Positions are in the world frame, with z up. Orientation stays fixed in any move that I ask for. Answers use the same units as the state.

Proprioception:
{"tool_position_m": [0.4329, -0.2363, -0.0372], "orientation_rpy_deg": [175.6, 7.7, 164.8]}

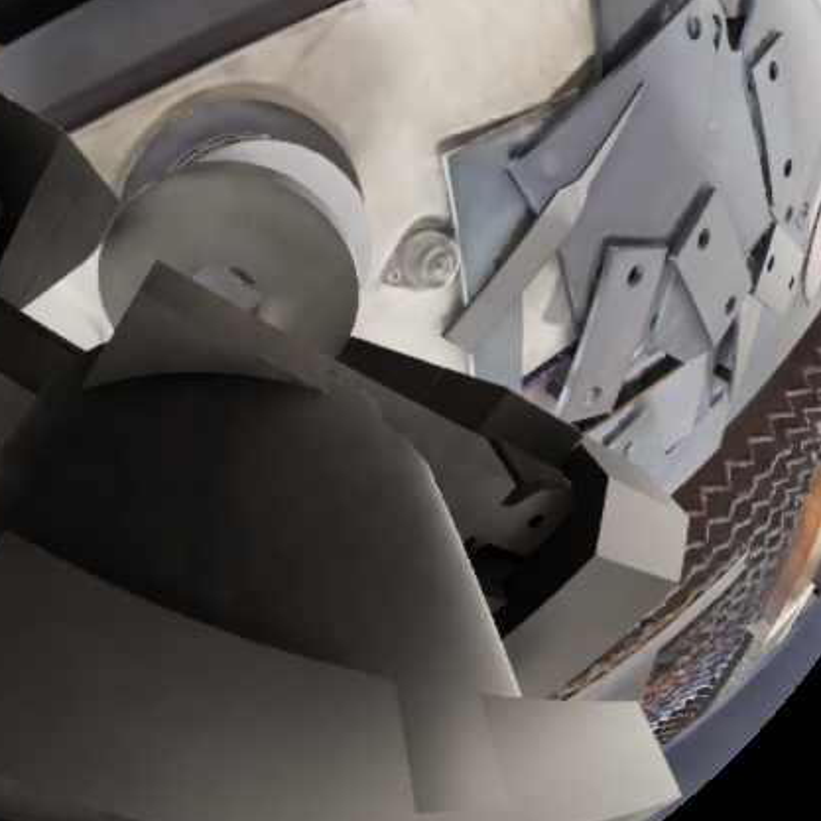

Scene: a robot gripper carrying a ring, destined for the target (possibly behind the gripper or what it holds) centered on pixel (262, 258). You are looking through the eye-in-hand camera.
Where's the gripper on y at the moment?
-0.2363 m
